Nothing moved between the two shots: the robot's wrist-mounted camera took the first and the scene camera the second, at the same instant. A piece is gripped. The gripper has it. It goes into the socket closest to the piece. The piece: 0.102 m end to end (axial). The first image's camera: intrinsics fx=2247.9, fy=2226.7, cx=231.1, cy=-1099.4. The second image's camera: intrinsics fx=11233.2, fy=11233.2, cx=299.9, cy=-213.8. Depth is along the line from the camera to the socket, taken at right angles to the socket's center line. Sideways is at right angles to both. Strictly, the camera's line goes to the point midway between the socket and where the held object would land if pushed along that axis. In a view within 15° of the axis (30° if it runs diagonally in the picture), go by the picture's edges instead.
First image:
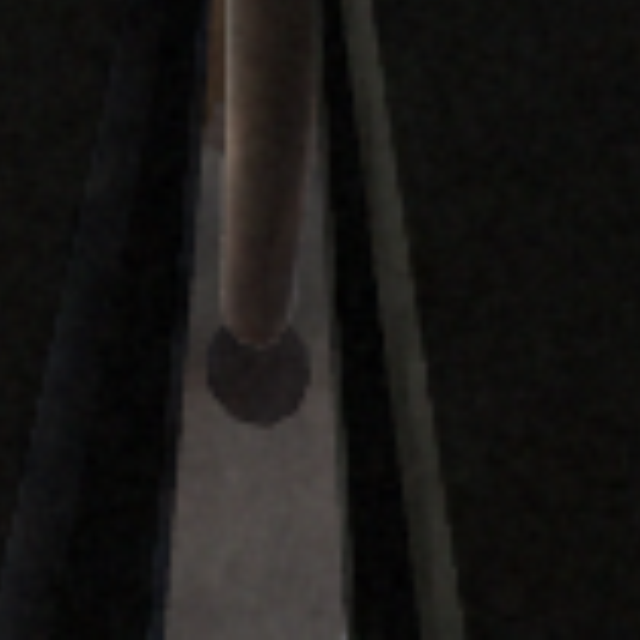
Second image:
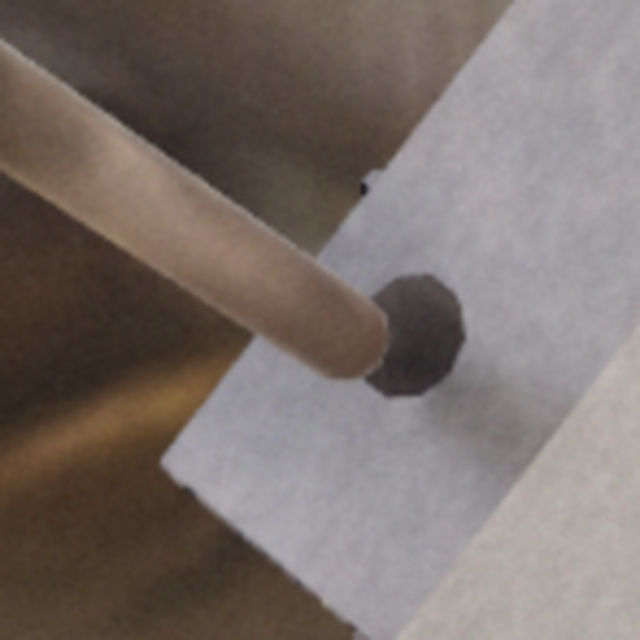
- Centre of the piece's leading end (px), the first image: (258, 321)
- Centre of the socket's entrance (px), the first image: (258, 368)
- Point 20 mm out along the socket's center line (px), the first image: (251, 231)
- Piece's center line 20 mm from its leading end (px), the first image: (256, 174)
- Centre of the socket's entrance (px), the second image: (408, 337)
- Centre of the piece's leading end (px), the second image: (367, 351)
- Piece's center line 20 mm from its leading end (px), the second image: (168, 221)
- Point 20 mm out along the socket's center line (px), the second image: (217, 201)
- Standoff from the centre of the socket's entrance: 2.5 mm
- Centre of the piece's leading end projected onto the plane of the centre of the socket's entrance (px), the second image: (390, 367)
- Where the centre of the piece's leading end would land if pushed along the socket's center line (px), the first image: (259, 337)

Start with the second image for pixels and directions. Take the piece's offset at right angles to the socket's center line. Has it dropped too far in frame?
Yes

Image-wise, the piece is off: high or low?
Low
